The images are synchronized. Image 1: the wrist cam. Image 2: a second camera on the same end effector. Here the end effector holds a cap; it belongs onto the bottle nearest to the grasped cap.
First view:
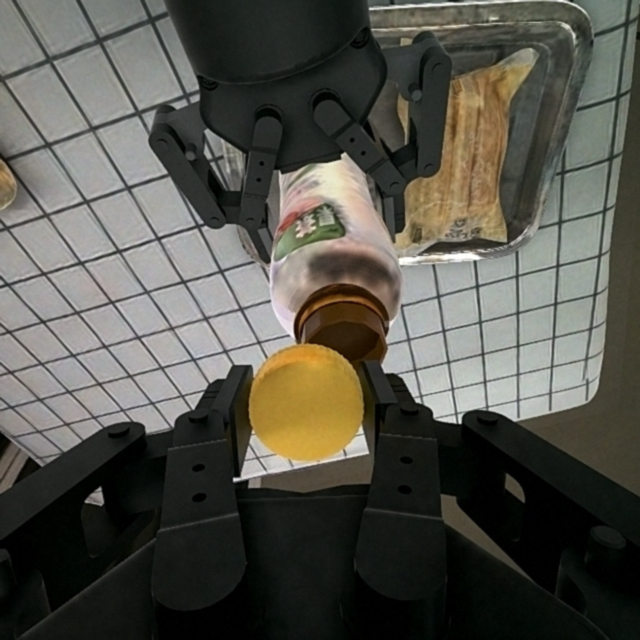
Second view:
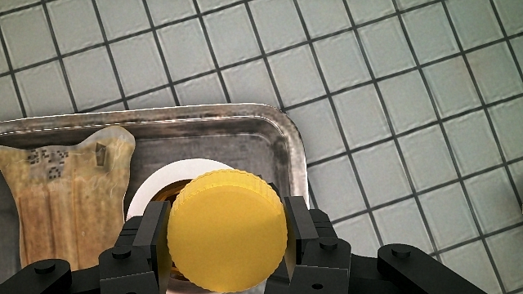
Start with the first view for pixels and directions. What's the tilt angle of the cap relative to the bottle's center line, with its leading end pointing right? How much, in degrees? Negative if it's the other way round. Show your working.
Leading end at (306, 395)
10 mm back along its center line: (306, 408)
If it were straight, that would be at (307, 417)
The difference has a component of 0.5 px right
At about 2.93 px/mm, that's 0.5 / 2.93 = 0.2 mm
Its tail end leans asin(0.2 / 10) = 1° that way, so its leading end points left
Answer: -1
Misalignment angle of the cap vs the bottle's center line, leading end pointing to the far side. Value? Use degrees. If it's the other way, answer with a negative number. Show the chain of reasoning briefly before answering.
Leading end at (306, 395)
10 mm back along its center line: (306, 408)
If it were straight, that would be at (307, 417)
The difference has a component of 7.3 px to the near side
At about 1.93 px/mm, that's 7.3 / 1.93 = 3.8 mm
Its tail end leans asin(3.8 / 10) = 22° that way, so its leading end points to the far side
Answer: 22
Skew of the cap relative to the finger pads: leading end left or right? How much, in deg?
0°
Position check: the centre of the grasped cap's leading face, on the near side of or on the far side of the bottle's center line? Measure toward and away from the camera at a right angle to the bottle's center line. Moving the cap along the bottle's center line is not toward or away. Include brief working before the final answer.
Leading end at (306, 395), bottle at (344, 352)
Gap along the axis ≈ 19.7 mm
Pushed straight on, it lands at (305, 357)
Its miss has a component of 2.6 px to the far side
Scale that way ≈ 1.86 px/mm
Offset = 2.6 / 1.86 = 1.4 mm
Answer: Far side
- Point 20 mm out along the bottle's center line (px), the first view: (349, 389)
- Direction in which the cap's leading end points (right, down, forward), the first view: [-0.03, -0.27, 0.96]
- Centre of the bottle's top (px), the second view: (187, 230)
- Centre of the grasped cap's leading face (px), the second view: (227, 223)
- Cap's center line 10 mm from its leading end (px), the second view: (227, 236)
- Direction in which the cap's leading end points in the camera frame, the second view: [-0.05, -0.27, 0.96]
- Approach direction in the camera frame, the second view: [-0.03, 0.12, 0.99]
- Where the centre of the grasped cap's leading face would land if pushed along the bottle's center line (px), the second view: (229, 222)
